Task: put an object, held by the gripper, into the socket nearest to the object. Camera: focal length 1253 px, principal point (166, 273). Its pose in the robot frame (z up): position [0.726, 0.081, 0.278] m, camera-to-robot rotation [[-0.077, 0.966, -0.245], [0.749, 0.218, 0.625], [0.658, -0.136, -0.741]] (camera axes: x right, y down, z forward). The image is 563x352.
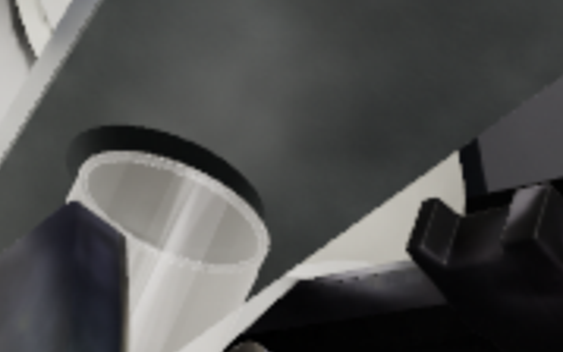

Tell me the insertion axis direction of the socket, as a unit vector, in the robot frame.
[-0.94, 0.33, 0.00]
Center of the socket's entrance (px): (163, 191)

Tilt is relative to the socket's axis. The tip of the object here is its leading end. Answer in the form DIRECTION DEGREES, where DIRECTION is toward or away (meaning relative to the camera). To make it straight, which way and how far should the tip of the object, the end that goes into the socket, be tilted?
away 3

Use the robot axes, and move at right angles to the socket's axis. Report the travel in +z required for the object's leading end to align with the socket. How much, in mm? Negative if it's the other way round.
-2.2
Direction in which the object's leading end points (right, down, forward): [0.37, -0.84, 0.40]
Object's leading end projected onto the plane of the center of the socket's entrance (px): (181, 191)

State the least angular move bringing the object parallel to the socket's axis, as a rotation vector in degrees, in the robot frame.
[-1, -3, 1]
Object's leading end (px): (173, 211)

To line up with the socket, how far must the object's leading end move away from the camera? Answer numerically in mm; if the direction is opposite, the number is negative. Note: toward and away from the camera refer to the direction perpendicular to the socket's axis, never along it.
1.3

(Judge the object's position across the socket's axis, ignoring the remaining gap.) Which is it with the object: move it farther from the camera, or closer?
Move it farther from the camera, 1.3 mm.

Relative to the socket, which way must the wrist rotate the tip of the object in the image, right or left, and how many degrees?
Left, 3 degrees

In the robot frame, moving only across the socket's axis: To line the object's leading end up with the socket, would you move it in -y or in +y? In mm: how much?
-y, 0.9 mm
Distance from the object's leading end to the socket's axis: 2.4 mm
